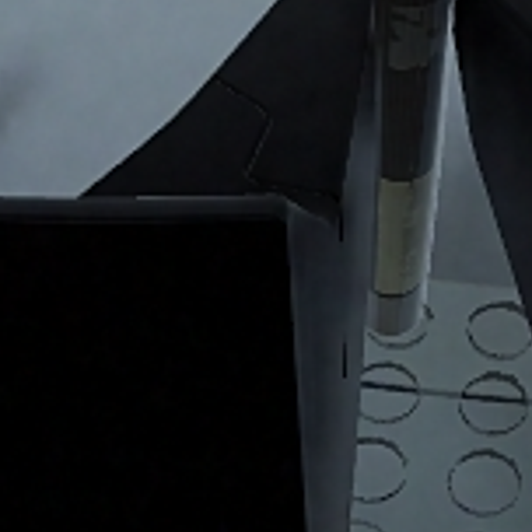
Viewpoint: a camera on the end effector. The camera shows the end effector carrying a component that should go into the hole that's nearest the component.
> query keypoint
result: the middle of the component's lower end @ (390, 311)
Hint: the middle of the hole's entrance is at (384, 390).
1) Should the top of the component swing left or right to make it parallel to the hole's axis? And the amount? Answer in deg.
0.2 degrees right
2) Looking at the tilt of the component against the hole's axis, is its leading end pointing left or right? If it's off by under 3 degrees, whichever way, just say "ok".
ok
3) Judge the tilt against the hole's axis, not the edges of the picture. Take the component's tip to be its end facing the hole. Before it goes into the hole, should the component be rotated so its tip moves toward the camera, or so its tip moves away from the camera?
It should be rotated so its tip moves toward the camera.
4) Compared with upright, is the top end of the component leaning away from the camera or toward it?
toward
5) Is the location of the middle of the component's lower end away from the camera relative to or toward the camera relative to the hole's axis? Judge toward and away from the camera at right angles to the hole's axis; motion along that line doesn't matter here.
Toward
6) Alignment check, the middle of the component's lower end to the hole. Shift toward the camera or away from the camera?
Away
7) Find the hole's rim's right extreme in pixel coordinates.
(419, 392)
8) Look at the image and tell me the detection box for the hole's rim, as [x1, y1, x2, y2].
[351, 362, 418, 419]
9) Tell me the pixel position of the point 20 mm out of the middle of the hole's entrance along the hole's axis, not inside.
(389, 335)
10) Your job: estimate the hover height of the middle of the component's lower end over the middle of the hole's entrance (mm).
34.2
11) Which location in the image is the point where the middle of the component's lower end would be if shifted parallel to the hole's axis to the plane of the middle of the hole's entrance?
(382, 410)
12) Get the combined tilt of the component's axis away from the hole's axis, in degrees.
3.8
